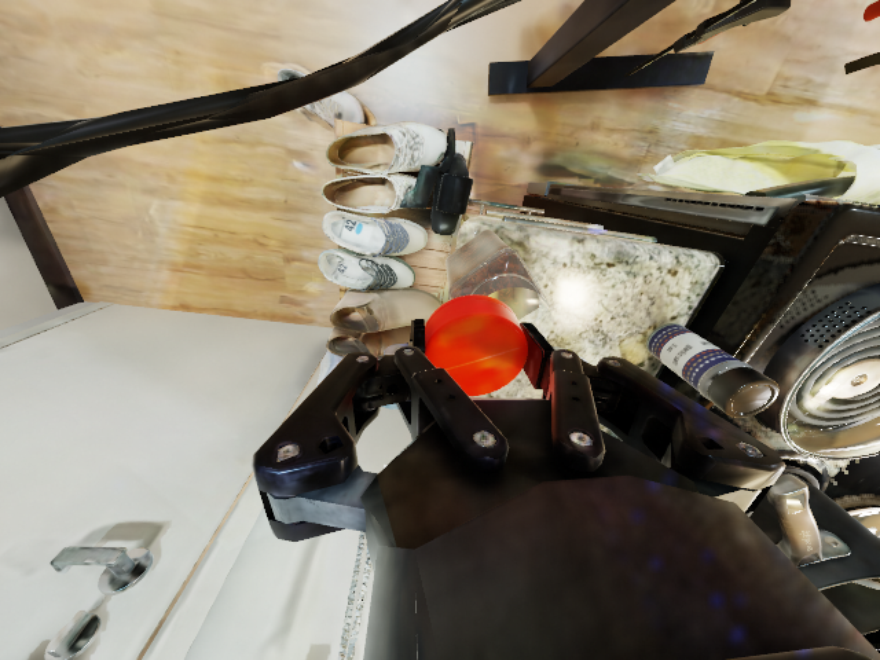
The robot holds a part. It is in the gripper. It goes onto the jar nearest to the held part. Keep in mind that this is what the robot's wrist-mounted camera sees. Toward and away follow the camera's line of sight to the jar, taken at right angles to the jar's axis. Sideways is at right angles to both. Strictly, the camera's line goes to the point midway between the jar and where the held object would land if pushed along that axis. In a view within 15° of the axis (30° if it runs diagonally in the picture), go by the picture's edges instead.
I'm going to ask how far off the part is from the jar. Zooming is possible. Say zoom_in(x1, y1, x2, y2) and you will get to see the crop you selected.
zoom_in(310, 170, 580, 440)
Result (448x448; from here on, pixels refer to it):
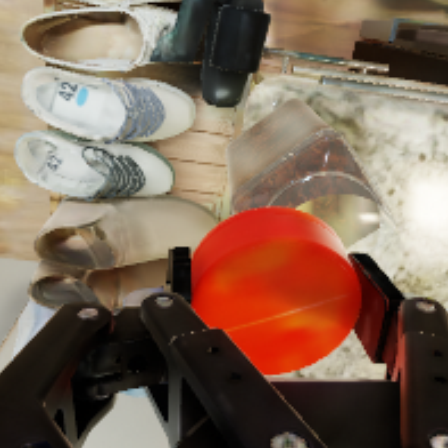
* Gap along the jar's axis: 0.88 cm
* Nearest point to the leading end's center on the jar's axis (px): x=338, y=269
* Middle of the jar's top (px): x=332, y=258
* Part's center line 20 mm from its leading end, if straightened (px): x=274, y=307
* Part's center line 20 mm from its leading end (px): x=275, y=311
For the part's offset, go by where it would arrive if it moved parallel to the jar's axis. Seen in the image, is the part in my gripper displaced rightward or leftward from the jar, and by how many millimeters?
Leftward, 24.2 mm
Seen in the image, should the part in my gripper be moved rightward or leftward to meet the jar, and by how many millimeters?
Rightward, 24.2 mm
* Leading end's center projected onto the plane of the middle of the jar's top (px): x=264, y=264
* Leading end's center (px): x=267, y=276
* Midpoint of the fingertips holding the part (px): x=265, y=272
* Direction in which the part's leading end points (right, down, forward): [-0.05, -0.54, 0.84]
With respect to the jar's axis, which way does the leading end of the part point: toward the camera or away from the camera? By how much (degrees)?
Toward, 5 deg
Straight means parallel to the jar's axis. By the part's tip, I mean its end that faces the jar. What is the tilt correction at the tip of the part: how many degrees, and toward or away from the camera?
5° away from the camera
